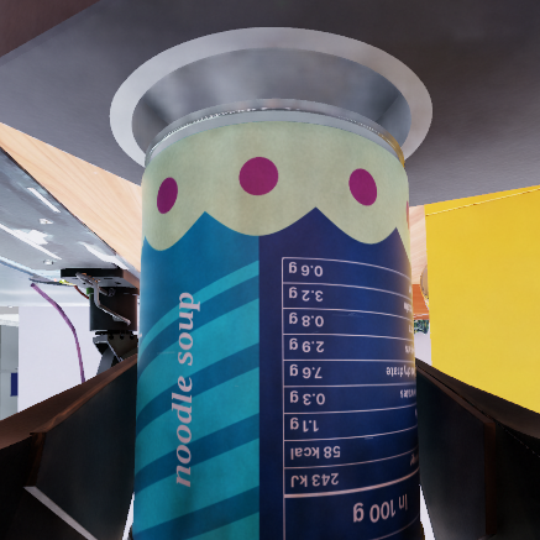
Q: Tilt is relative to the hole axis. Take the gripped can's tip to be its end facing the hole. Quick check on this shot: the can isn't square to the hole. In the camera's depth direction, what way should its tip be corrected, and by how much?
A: Toward the camera, 3.0°
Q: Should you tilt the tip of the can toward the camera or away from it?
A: toward
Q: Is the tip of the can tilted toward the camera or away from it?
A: away
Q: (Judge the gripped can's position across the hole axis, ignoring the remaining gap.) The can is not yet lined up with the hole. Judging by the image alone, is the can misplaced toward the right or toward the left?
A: Toward the right
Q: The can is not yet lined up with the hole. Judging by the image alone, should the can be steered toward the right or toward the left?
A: Toward the left
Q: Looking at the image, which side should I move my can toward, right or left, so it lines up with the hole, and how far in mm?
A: Left, 1 mm
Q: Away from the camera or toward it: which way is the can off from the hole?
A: away
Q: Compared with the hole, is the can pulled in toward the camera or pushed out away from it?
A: Pushed out
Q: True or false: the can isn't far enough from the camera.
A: False
